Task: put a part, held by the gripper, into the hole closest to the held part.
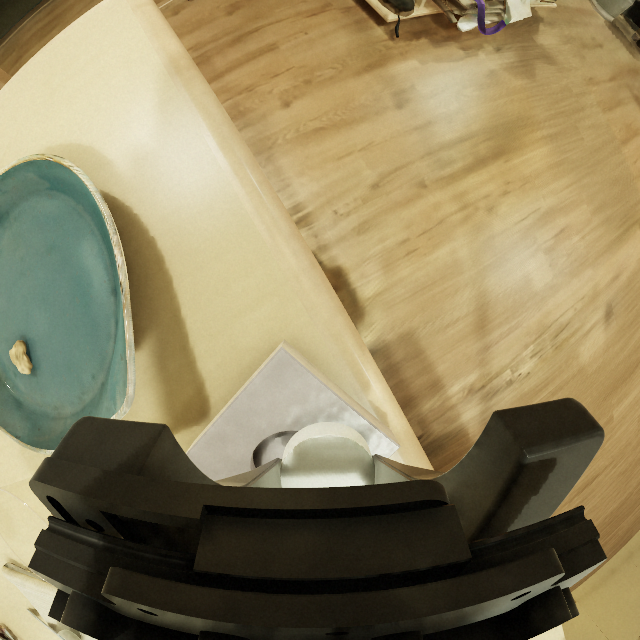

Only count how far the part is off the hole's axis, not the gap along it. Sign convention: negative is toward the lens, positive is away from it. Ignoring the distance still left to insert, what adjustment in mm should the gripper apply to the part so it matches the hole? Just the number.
9
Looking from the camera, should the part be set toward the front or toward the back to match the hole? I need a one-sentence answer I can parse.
It should be set toward the back.
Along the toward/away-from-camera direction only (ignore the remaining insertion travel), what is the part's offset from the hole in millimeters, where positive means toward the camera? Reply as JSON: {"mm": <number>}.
{"mm": 9}
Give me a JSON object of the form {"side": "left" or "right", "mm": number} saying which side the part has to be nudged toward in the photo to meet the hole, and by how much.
{"side": "left", "mm": 17}
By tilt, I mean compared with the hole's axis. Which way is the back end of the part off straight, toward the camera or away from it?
Toward the camera, by 5°.
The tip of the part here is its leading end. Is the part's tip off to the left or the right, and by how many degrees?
The right, 2°
